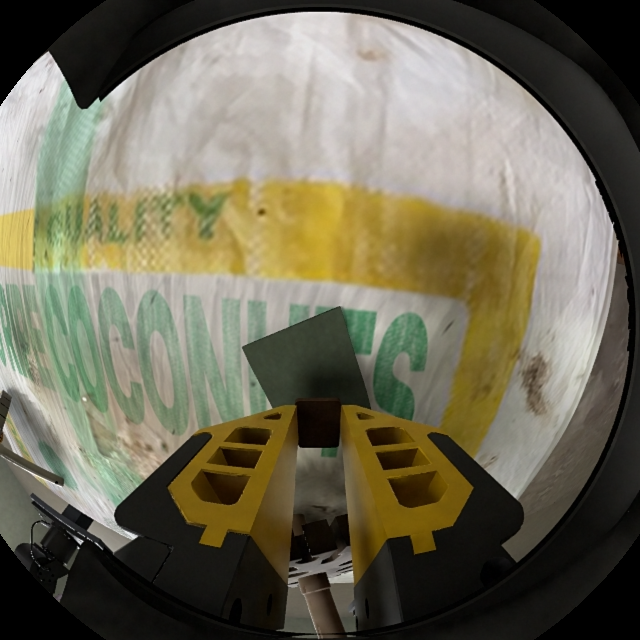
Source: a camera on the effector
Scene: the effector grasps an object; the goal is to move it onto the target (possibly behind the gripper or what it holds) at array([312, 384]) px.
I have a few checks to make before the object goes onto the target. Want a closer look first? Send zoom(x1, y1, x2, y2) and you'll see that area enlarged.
zoom(130, 220, 400, 490)
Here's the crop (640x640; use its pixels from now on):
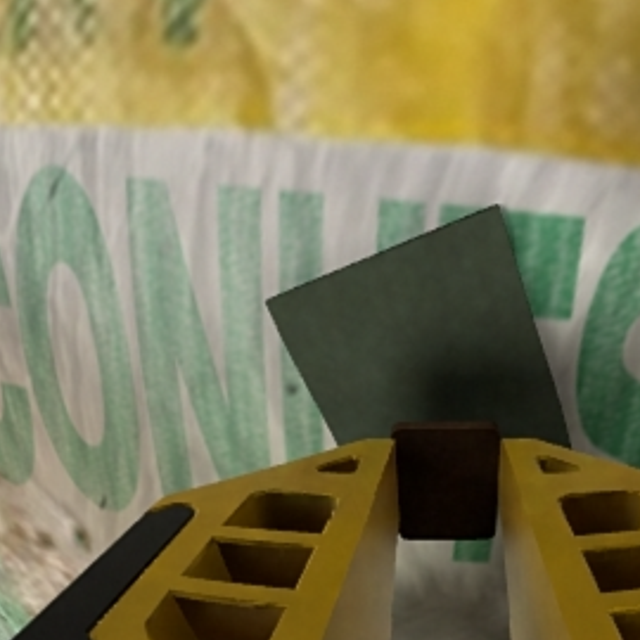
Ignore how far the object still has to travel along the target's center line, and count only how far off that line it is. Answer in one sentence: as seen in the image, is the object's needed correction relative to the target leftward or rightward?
Its needed correction is leftward.
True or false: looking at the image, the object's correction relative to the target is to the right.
False
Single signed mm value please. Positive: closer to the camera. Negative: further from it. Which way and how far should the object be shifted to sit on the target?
1.9
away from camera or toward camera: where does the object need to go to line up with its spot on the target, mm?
toward camera, 1.9 mm
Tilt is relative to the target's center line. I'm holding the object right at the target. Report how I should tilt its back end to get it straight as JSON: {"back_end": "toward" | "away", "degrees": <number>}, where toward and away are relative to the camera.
{"back_end": "toward", "degrees": 4}
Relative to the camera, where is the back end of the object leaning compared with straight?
Away from the camera
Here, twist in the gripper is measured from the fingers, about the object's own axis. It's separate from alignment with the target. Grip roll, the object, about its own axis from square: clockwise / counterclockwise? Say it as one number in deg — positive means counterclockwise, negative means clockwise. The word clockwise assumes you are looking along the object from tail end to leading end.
0
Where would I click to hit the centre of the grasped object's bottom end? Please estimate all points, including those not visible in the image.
[446, 481]
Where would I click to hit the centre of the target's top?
[431, 390]
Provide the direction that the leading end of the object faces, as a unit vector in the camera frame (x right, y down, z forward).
[0.00, -0.33, 0.94]
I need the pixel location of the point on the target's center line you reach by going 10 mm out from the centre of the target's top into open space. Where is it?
[430, 417]
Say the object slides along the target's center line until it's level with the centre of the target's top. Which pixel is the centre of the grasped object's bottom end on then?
[447, 399]
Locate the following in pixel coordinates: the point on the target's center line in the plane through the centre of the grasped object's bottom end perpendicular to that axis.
[427, 471]
